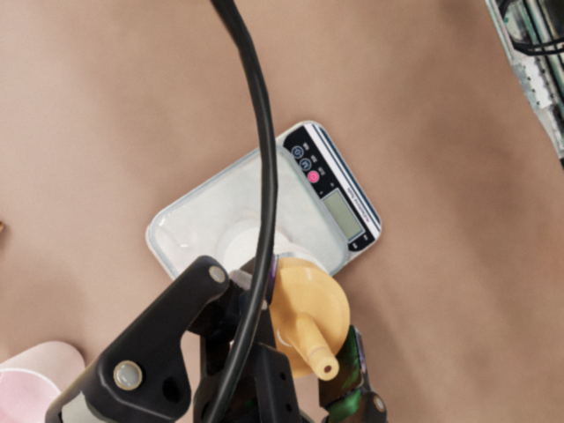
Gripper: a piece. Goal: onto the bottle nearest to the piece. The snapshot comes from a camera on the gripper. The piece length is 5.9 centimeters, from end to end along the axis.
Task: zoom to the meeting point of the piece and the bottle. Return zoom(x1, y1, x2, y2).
zoom(180, 190, 390, 400)
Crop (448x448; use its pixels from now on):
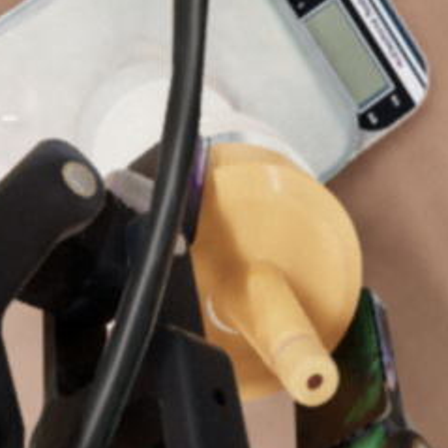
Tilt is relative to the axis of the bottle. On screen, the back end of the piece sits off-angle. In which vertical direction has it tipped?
Down
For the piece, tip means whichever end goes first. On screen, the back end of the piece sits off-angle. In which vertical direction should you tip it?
Up
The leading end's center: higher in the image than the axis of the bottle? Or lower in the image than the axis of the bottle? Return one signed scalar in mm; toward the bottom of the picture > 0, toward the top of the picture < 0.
4
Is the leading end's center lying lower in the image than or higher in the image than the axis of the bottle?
lower
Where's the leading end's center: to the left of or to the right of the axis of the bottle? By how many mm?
5 mm left
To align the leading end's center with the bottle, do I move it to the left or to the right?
right
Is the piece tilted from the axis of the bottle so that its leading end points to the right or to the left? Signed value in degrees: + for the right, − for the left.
-1
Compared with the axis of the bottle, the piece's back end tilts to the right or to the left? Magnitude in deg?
1 deg right
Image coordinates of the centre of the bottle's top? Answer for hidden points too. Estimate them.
[225, 215]
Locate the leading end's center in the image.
[227, 254]
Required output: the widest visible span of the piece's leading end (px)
231
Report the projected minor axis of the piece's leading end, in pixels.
210
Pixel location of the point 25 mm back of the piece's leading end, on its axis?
[257, 298]
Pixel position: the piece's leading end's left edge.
[113, 262]
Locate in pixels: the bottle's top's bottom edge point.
[225, 310]
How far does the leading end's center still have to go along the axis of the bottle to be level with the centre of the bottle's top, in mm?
22 mm
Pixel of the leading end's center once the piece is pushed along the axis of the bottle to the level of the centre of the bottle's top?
[208, 230]
